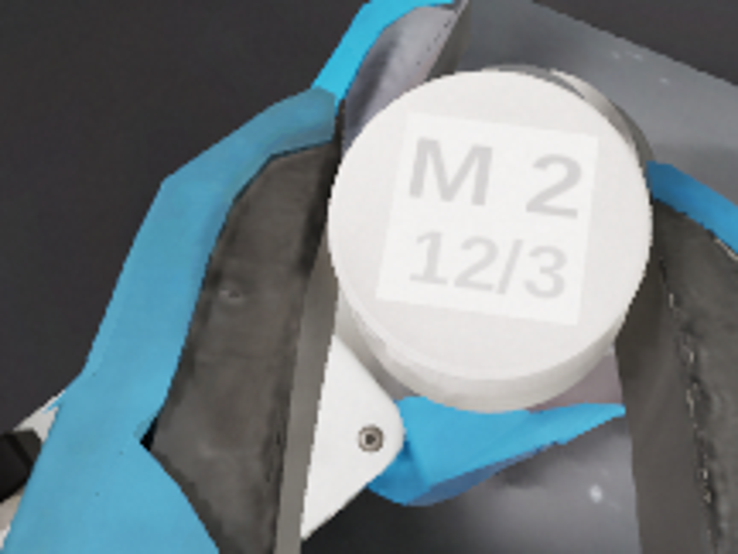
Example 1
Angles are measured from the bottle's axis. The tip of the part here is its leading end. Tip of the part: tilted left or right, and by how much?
Left by 10°

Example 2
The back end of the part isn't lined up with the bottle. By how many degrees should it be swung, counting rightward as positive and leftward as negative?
-10°

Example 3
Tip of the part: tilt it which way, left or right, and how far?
10° to the right

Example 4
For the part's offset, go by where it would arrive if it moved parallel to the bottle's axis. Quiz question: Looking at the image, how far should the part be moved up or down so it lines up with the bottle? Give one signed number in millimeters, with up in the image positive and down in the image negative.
+20.7 mm

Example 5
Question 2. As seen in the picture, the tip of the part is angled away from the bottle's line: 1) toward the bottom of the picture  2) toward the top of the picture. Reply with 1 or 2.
1

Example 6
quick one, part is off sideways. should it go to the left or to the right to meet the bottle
to the left
